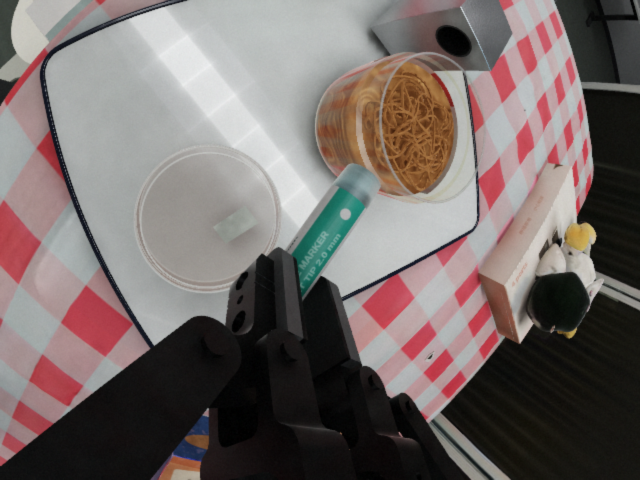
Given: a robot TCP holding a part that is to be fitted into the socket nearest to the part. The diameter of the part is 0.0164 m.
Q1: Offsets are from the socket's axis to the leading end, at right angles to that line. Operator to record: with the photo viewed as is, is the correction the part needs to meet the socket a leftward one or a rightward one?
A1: Leftward
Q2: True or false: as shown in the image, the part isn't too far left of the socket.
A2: True
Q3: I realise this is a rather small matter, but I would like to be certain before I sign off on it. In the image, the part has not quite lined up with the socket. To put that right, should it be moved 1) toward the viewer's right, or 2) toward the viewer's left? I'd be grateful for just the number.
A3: 2
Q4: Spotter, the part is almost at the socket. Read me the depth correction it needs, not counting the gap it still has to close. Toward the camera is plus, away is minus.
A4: -13 mm
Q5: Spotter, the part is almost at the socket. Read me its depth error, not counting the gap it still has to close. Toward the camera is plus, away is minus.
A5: +13 mm
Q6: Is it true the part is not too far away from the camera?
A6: Yes
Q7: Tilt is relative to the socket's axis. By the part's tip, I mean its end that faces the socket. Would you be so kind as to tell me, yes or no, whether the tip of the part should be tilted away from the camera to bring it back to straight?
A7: No
